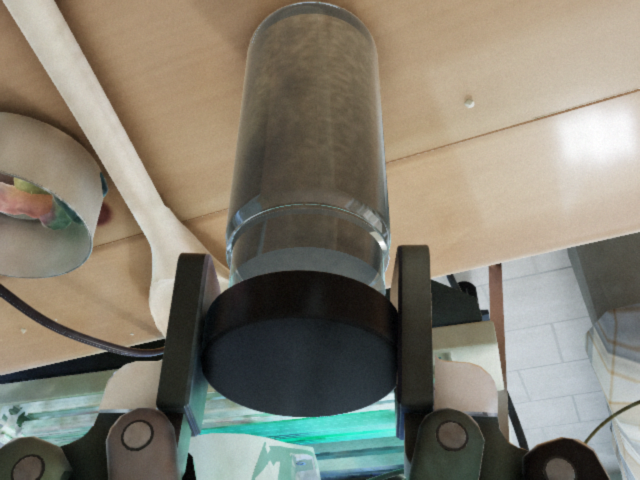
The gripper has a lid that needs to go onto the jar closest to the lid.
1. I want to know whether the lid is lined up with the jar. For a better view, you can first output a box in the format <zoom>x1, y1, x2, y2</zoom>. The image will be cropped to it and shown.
<zoom>180, 120, 440, 380</zoom>
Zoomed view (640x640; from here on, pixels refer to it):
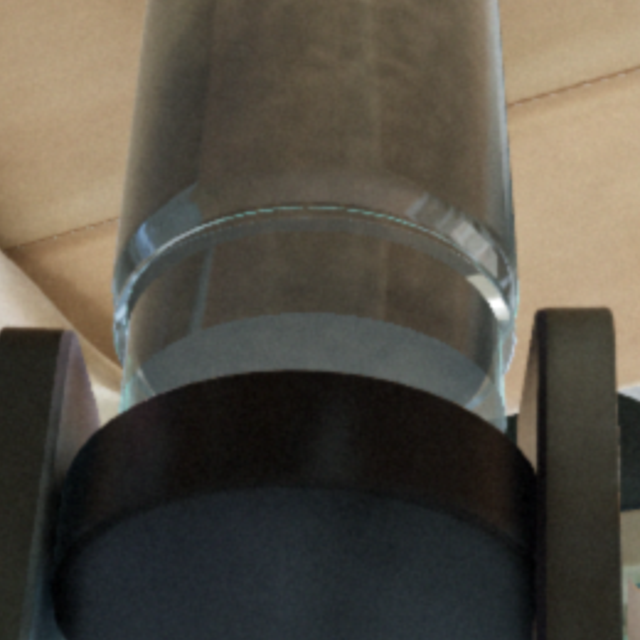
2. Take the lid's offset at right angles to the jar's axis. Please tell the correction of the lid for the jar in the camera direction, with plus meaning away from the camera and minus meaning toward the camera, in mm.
-2.4 mm
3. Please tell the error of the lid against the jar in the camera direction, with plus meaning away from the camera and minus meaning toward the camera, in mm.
+2.4 mm
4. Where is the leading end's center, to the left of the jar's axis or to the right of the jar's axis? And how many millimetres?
Left, 0.5 mm
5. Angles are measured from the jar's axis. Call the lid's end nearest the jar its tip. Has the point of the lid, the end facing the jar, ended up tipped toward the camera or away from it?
Away from it
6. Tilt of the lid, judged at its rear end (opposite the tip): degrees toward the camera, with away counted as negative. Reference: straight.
3°
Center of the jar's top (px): (312, 428)
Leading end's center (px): (304, 515)
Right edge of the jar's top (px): (506, 433)
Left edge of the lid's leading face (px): (63, 509)
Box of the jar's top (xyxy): [117, 313, 506, 524]
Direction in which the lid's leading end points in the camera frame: [0.01, -0.76, 0.65]
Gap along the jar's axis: 7.8 mm
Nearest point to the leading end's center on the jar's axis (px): (310, 502)
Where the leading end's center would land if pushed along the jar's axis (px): (306, 442)
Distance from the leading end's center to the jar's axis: 2.4 mm
